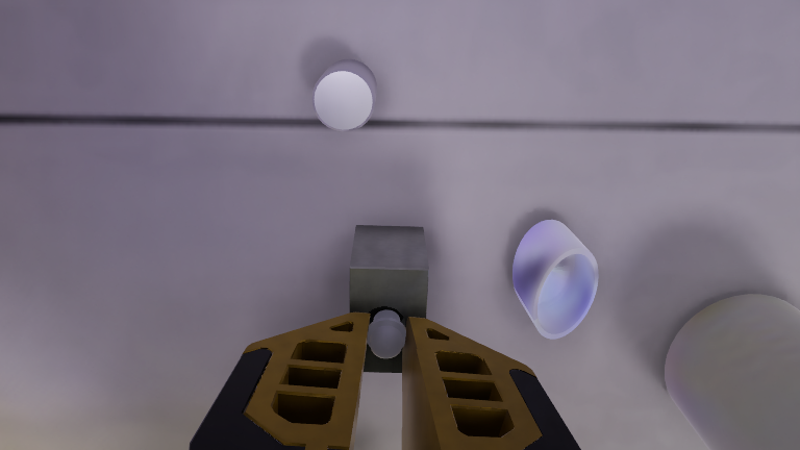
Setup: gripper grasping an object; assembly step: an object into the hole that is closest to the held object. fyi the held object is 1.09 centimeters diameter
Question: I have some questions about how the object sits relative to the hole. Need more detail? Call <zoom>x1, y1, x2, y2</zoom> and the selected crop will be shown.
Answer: <zoom>310, 280, 420, 390</zoom>
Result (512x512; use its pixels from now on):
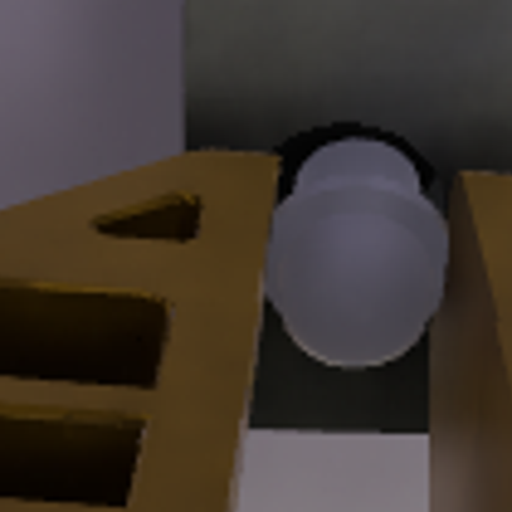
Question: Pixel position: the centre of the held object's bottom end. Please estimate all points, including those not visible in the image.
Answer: x=357, y=191
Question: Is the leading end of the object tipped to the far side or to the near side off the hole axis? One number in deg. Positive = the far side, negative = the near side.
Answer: -6
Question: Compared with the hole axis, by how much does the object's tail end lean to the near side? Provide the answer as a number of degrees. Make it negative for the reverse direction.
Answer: -6
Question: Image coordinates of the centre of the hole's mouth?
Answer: x=345, y=211
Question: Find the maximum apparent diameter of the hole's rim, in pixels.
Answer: 199 px
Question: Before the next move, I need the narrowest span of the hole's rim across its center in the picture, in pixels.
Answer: 173 px
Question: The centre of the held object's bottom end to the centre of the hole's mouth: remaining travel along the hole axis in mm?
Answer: 0.6 mm
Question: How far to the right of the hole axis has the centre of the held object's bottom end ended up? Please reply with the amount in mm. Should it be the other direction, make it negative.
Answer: 0.7
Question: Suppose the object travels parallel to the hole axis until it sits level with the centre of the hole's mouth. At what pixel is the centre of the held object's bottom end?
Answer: x=357, y=186
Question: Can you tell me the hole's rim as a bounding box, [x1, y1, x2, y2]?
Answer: [247, 123, 444, 296]
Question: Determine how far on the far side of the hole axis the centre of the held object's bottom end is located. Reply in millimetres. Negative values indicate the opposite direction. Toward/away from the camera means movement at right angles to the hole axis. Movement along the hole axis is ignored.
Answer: -1.7
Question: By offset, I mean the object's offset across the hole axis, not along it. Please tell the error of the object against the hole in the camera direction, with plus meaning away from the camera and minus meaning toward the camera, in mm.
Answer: -1.7 mm
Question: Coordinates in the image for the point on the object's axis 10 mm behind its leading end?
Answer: x=355, y=297
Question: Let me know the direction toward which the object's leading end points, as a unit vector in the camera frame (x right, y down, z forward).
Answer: [-0.01, -0.45, 0.89]
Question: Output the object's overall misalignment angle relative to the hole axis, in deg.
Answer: 6 degrees
